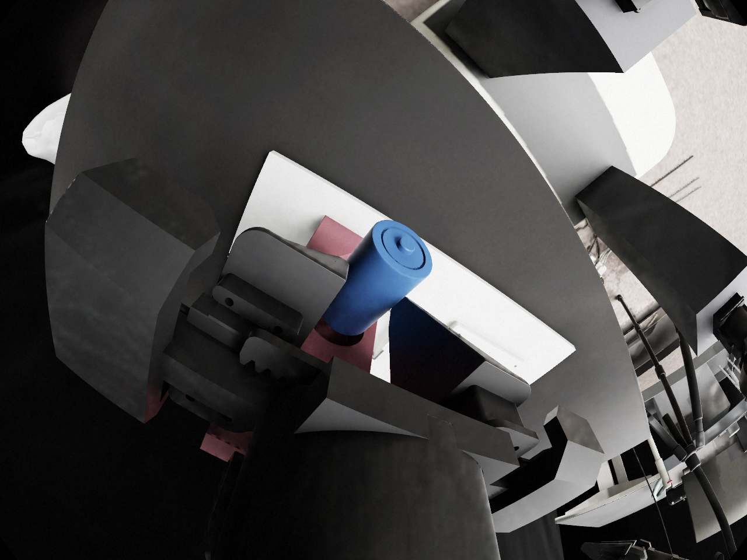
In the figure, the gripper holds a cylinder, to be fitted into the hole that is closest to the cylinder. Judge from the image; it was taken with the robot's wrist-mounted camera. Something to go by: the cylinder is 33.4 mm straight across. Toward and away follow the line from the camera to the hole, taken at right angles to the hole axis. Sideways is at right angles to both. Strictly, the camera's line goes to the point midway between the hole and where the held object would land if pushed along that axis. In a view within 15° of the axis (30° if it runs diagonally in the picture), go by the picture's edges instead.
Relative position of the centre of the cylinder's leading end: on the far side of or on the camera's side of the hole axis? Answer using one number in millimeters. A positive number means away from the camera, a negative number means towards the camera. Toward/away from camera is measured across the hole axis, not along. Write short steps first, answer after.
Leading end at [344, 309], hole at [336, 318]
Gap along the axis ≈ 4.1 mm
Pushed straight in, it lands at [341, 313]
Its miss has a component of 6.7 px away from the camera
Scale that way ≈ 1.14 px/mm
Offset = 6.7 / 1.14 = 5.9 mm
=> +5.9
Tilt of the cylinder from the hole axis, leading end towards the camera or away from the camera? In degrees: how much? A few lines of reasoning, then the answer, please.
Leading end at [344, 309]
50 mm back along its center line: [394, 257]
If it were straight, that would be at [395, 245]
The difference has a component of 7.7 px towards the camera
At about 0.88 px/mm, that's 7.7 / 0.88 = 8.8 mm
Its tail end leans asin(8.8 / 50) = 10° that way, so its leading end points away from the camera
=> Away, 10°
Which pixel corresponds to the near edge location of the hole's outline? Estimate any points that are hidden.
[322, 336]
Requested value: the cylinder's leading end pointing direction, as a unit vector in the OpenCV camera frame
[-0.52, 0.54, 0.66]
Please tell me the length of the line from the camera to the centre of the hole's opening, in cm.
17.6 cm
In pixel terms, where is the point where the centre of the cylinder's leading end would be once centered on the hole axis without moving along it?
[340, 314]
